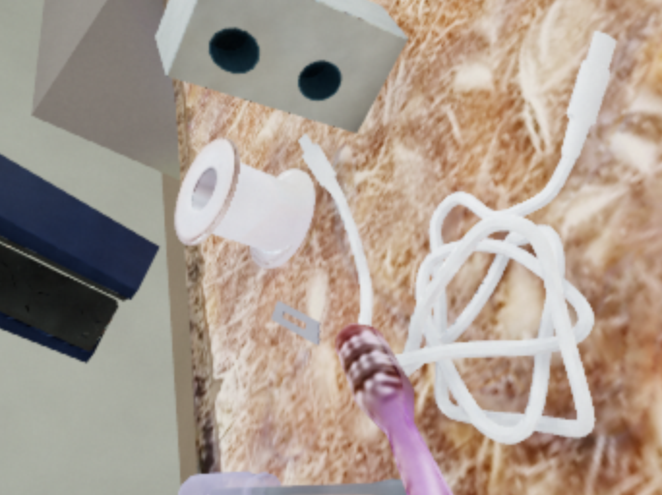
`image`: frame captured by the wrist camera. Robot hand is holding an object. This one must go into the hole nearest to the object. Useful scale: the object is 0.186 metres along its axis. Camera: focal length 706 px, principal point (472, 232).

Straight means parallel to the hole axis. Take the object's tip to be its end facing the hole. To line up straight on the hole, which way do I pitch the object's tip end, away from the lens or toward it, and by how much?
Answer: Toward the lens, 14°

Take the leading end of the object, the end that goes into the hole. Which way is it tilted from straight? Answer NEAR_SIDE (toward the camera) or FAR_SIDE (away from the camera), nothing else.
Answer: FAR_SIDE

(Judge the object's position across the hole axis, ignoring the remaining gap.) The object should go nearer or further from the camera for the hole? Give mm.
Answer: Nearer, 4 mm.

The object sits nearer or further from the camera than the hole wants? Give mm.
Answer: Further, 4 mm.
